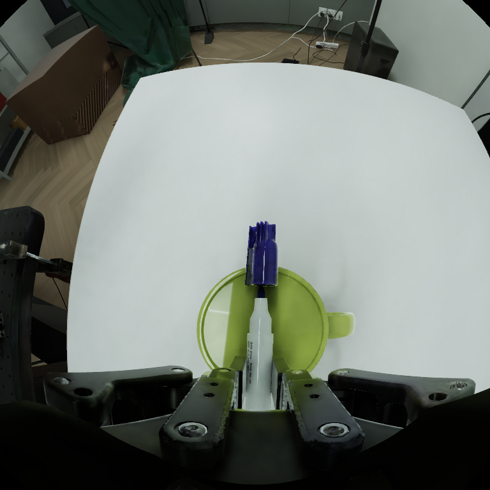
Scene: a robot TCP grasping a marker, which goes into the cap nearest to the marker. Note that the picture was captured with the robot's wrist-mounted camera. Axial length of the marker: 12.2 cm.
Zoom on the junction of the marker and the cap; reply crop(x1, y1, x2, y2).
crop(210, 260, 310, 360)
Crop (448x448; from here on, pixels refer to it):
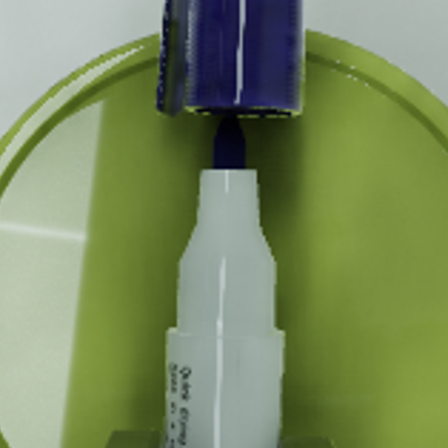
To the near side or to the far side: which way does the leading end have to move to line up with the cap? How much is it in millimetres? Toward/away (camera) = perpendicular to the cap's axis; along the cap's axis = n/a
Can't tell exactly from this view: probably between 10.0 mm to the near side and 8.0 mm to the far side. A closer look or another angle would help.
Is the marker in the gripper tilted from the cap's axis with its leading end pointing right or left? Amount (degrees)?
Left, 2 degrees
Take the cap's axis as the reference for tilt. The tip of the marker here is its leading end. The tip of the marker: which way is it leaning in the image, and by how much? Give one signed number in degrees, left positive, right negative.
2°
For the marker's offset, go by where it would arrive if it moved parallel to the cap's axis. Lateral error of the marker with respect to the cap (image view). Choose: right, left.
Left
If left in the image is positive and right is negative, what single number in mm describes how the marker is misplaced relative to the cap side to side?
+1.8 mm
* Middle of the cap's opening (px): (243, 111)
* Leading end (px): (229, 113)
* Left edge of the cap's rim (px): (193, 109)
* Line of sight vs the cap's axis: 85 degrees
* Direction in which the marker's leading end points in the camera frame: [0.03, -0.96, 0.28]
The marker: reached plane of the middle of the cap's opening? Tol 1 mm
Yes
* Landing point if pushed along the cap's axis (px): (230, 111)
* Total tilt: 2 degrees
